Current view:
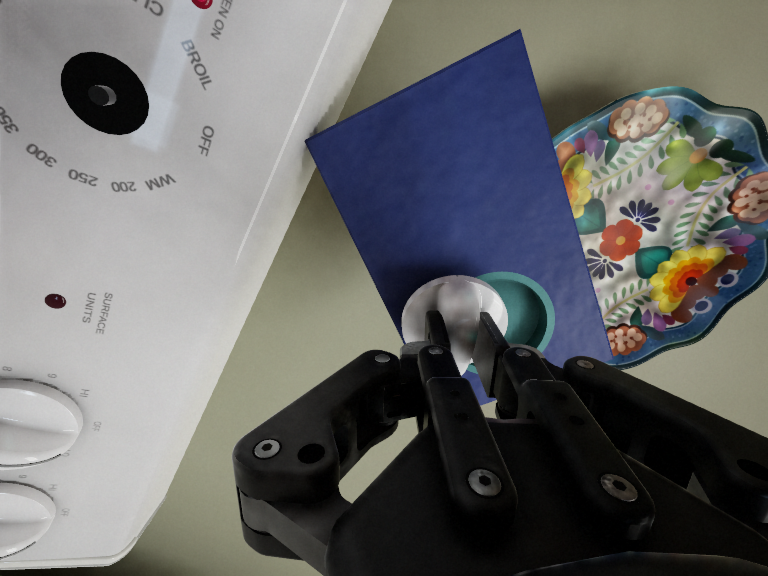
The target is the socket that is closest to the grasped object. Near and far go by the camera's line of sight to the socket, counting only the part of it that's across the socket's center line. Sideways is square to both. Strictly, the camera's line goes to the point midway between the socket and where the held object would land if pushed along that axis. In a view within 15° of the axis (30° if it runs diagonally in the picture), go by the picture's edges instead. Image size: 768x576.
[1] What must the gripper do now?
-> Swing the grasped object's back end 5° to the right and 9° toward the viewer, pivoting on its leading end. Move the grasped object 18.1 mm to the right and 18.3 mm away from the viewer. Then guide it straight in.
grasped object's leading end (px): (452, 320)
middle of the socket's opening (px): (496, 326)
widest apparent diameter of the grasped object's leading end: 104 px
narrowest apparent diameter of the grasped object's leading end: 83 px
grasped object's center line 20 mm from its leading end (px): (459, 346)
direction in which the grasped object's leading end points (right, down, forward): [0.01, -0.50, 0.87]
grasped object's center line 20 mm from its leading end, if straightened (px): (459, 339)
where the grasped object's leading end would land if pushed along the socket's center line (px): (449, 312)
